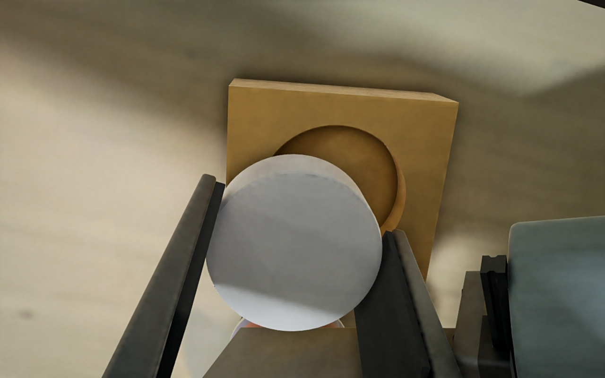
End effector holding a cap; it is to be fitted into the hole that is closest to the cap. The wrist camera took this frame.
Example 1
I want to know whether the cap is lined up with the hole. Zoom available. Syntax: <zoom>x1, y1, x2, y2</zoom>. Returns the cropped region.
<zoom>140, 8, 510, 378</zoom>
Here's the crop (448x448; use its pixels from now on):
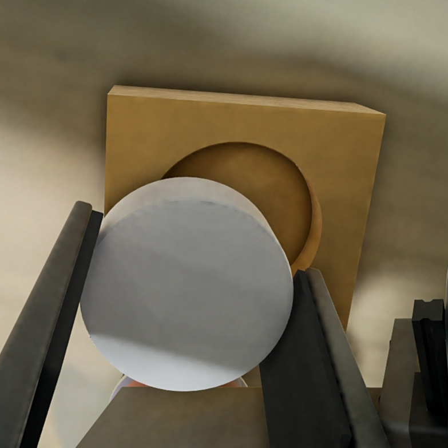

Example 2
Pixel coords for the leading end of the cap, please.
(184, 269)

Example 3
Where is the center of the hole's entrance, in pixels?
(233, 230)

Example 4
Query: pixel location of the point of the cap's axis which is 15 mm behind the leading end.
(187, 293)

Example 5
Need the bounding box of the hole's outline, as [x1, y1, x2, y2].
[142, 141, 321, 311]

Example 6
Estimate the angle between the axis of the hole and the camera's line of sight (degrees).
21 degrees

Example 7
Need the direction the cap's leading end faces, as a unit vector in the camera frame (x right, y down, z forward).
[-0.06, -0.32, 0.95]

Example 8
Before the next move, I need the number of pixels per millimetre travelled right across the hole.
3.3

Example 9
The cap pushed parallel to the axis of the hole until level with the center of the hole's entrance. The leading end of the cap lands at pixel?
(182, 247)

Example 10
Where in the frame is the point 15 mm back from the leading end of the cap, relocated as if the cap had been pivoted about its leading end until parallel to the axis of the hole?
(187, 293)

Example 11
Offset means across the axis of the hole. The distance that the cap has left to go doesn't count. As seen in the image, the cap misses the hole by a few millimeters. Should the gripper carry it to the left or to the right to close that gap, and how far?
To the right, 16.3 mm

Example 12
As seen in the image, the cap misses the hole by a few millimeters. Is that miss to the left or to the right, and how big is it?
To the left, 16.3 mm

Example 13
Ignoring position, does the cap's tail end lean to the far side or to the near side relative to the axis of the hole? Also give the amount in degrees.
0 degrees

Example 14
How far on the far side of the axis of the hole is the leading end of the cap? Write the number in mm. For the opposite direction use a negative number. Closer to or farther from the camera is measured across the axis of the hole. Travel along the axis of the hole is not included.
1.1

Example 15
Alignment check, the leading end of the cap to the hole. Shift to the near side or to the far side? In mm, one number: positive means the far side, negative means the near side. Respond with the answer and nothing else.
-1.1

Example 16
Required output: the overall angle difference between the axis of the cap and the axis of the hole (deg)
0 degrees
